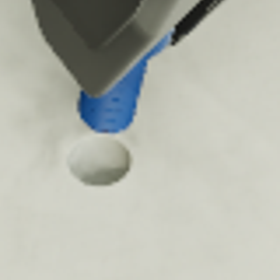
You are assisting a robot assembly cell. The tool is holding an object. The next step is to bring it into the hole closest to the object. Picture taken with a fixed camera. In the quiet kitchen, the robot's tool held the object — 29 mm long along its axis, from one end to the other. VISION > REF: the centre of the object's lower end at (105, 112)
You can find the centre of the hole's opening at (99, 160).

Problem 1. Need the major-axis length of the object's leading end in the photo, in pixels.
58 px

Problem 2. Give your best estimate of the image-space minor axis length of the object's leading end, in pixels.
46 px

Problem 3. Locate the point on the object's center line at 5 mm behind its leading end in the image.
(110, 91)

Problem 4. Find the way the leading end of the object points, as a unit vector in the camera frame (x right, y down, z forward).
[-0.05, 0.55, 0.83]

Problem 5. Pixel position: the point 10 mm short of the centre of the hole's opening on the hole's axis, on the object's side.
(99, 117)

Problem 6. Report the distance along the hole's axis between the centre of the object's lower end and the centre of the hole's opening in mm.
6.2 mm

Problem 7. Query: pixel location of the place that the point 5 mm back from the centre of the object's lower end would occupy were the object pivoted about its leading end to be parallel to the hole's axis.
(105, 90)

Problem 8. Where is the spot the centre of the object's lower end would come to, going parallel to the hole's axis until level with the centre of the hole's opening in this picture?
(105, 138)

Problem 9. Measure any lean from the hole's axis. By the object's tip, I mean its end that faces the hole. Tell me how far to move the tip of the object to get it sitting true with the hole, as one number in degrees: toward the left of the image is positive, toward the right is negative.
-8°

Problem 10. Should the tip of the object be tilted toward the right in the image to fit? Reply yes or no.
yes

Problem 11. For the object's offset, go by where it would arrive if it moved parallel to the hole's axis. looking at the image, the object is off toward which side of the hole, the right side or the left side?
the right side

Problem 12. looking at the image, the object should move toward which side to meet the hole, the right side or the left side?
the left side

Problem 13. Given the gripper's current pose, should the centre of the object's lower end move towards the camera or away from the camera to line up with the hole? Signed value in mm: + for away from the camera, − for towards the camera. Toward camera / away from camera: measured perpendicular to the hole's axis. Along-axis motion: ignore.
-3.9

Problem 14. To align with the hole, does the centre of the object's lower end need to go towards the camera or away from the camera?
Towards
